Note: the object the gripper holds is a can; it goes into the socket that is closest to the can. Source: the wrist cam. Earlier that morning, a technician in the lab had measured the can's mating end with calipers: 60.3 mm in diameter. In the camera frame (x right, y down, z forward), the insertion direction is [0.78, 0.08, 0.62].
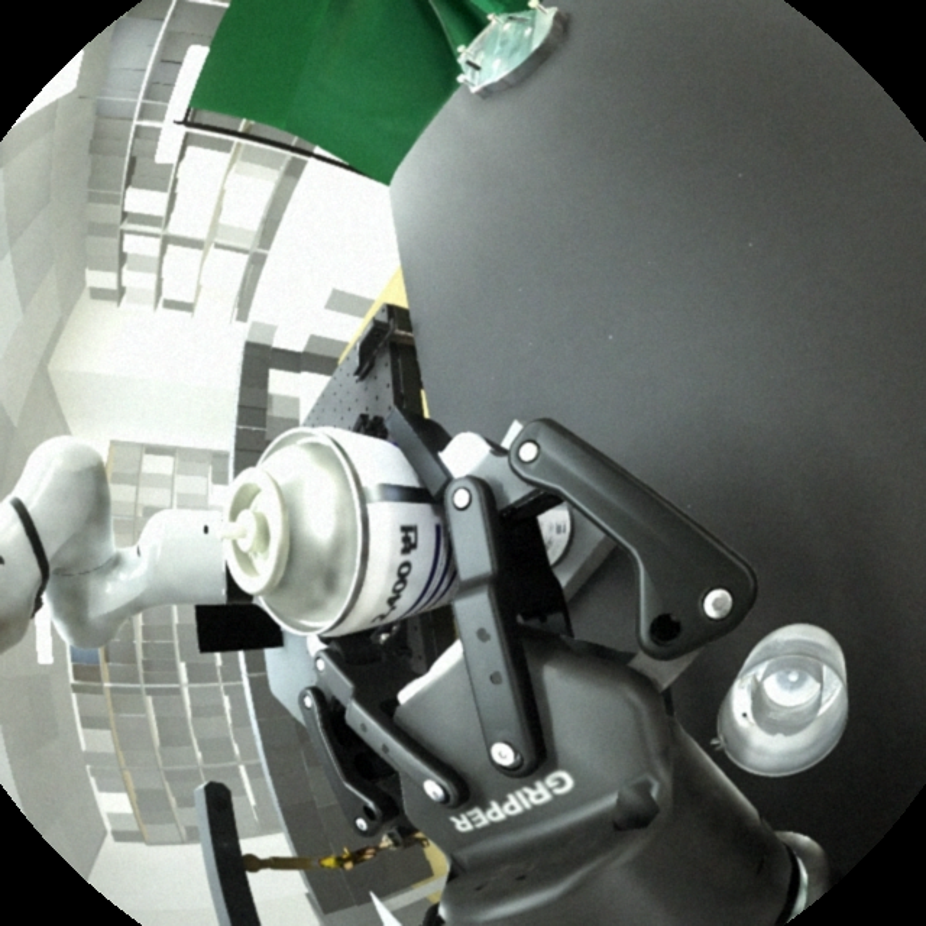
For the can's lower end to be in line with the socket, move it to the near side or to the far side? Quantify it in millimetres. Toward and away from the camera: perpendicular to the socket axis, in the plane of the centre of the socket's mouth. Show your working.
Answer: Leading end at (525, 525), socket at (536, 525)
Gap along the axis ≈ 10.4 mm
Pushed straight in, it lands at (536, 524)
Its miss has a component of 0.6 px to the near side
Scale that way ≈ 1.17 px/mm
Offset = 0.6 / 1.17 = 0.5 mm
=> 0.5 mm to the far side
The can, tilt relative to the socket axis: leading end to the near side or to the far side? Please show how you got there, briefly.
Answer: Leading end at (525, 525)
50 mm back along its center line: (489, 527)
If it were straight, that would be at (463, 528)
The difference has a component of 21.5 px to the near side
At about 1.23 px/mm, that's 21.5 / 1.23 = 17.5 mm
Its back end leans asin(17.5 / 50) = 20° that way, so its leading end points to the far side
=> Far side
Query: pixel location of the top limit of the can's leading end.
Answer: (523, 479)
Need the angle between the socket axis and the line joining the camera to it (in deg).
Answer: 41
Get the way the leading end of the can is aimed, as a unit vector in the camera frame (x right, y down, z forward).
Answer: [0.52, 0.12, 0.85]
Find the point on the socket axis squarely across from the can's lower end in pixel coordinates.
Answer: (525, 525)
